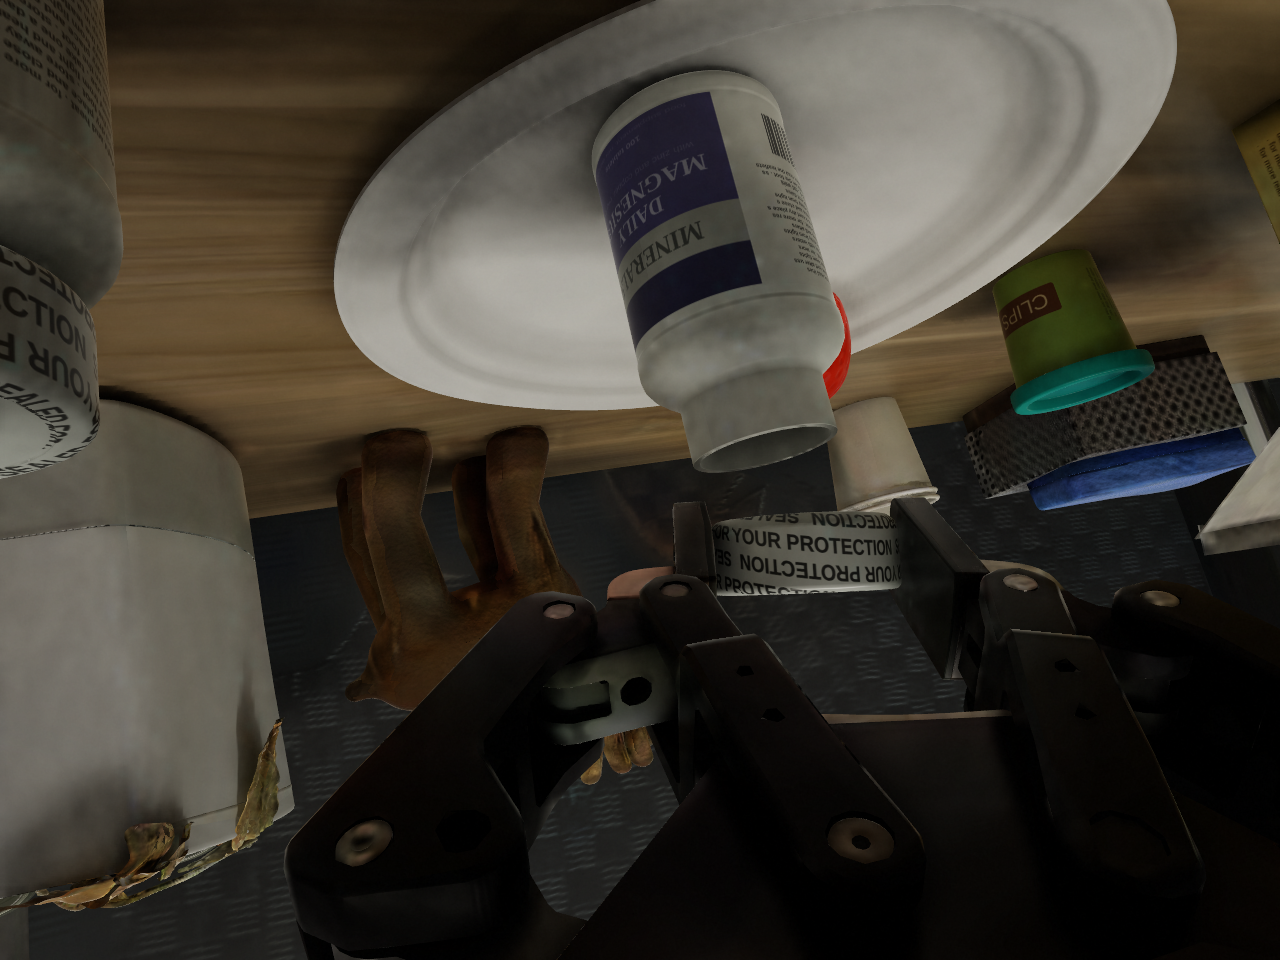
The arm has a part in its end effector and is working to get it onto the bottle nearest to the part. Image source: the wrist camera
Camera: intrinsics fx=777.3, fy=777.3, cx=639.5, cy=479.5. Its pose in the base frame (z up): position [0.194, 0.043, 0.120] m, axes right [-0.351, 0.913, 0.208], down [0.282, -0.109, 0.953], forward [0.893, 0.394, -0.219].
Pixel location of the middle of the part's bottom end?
(798, 520)
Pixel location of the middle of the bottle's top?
(765, 450)
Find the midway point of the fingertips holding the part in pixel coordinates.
(795, 540)
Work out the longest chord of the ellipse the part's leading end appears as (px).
186 px
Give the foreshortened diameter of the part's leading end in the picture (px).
14 px
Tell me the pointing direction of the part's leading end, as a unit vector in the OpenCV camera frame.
[-0.04, -0.99, 0.14]
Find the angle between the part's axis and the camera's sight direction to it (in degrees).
86 degrees
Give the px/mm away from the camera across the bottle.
1.0
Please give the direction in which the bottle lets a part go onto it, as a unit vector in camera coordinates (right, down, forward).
[-0.21, -0.95, 0.22]
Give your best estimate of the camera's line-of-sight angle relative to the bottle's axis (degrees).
77 degrees
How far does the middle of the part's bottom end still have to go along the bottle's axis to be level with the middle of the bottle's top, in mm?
16.5 mm
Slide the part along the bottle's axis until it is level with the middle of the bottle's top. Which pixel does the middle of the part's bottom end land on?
(779, 447)
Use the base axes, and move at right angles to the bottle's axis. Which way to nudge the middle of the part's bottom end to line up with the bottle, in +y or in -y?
-y
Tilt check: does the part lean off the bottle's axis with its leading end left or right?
Right
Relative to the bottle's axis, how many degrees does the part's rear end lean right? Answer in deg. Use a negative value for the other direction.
-11
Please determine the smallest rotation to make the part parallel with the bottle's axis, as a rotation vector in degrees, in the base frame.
[-7, -8, 0]
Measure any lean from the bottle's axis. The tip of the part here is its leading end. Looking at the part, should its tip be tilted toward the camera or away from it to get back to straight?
away
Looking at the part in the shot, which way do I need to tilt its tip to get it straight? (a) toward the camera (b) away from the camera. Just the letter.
b
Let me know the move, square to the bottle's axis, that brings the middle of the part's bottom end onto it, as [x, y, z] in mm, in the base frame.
[1.3, -3.0, 0.0]
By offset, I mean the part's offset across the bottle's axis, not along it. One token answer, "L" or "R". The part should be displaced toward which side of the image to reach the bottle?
L
